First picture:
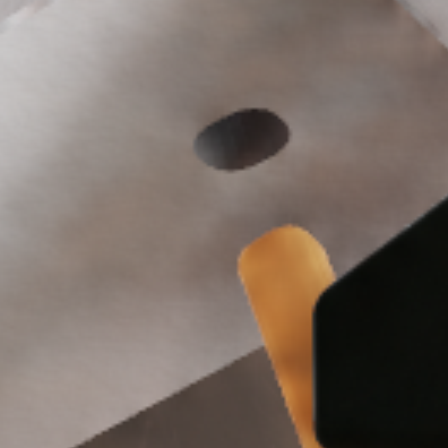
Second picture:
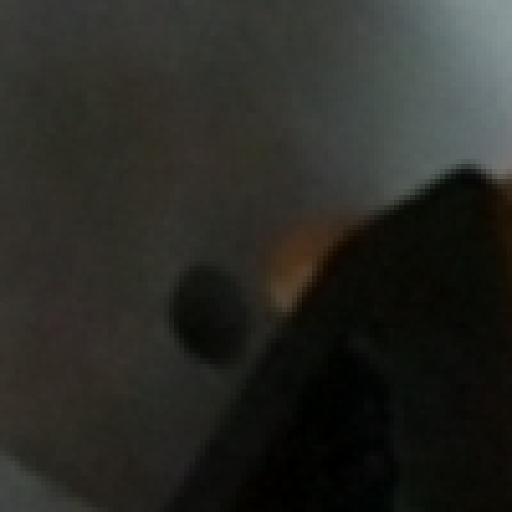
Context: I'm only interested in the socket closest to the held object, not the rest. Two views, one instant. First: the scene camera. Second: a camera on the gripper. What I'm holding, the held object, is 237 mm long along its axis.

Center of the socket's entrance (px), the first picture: (241, 140)
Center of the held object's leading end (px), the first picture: (277, 250)
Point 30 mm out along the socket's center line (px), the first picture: (323, 430)
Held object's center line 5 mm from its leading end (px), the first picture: (294, 294)
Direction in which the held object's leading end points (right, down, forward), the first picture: [-0.33, -0.77, 0.55]
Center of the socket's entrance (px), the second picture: (211, 314)
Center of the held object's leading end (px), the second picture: (299, 280)
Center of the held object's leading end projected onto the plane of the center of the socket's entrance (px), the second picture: (209, 317)
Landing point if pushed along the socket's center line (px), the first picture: (245, 138)
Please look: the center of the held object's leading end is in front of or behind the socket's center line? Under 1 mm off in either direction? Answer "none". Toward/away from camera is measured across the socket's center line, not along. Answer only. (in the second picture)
none
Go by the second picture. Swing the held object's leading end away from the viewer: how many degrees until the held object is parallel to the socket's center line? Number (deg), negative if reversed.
-2
